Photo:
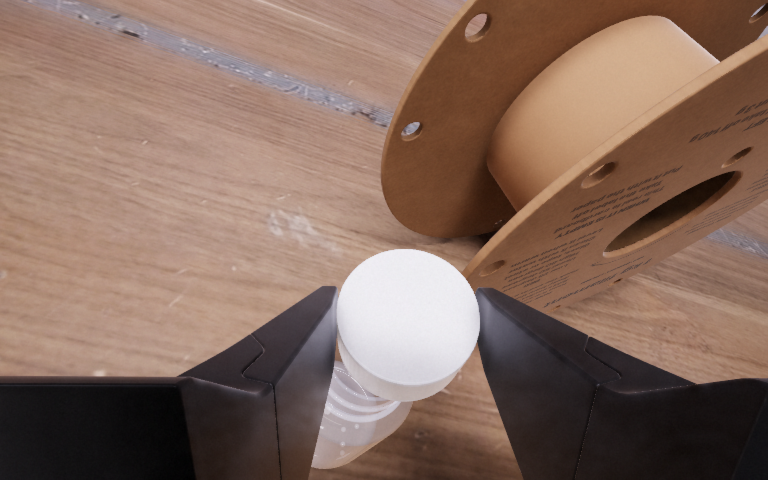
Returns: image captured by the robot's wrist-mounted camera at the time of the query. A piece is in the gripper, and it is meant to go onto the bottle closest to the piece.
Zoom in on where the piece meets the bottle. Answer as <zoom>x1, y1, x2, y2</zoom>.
<zoom>270, 250, 480, 460</zoom>
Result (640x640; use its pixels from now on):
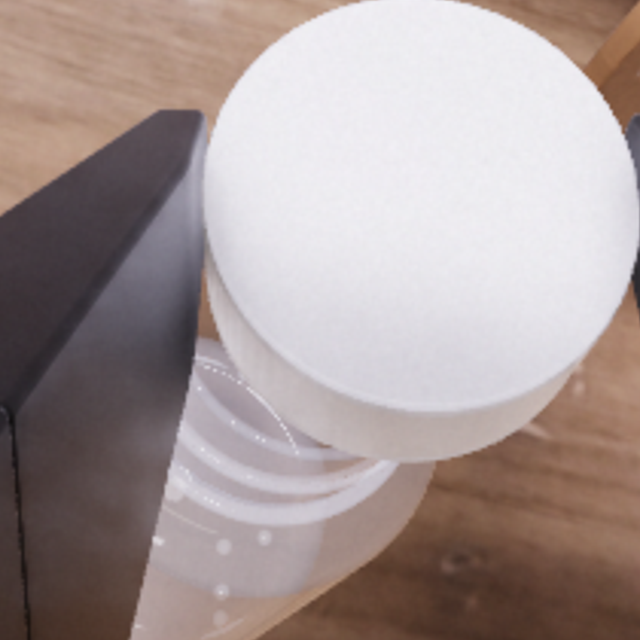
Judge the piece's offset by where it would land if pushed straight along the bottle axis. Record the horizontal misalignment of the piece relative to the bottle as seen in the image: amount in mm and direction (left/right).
5.7 mm right
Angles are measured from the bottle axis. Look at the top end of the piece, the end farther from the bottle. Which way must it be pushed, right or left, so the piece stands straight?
Right
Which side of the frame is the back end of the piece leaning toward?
Left
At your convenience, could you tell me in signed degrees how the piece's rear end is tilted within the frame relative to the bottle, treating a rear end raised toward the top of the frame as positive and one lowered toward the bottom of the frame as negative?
-5°
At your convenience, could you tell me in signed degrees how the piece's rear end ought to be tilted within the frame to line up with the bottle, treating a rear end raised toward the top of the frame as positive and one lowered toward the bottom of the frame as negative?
+5°
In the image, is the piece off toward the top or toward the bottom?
Top
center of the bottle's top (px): [319, 297]
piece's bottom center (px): [402, 257]
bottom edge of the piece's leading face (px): [405, 462]
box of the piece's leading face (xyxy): [206, 81, 595, 462]
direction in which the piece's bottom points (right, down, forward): [-0.06, 0.52, 0.85]
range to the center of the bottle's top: 12.9 cm
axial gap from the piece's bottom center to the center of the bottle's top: 8.5 mm
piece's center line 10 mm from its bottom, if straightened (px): [439, 212]
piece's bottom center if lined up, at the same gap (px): [344, 263]
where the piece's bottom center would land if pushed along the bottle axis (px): [374, 290]
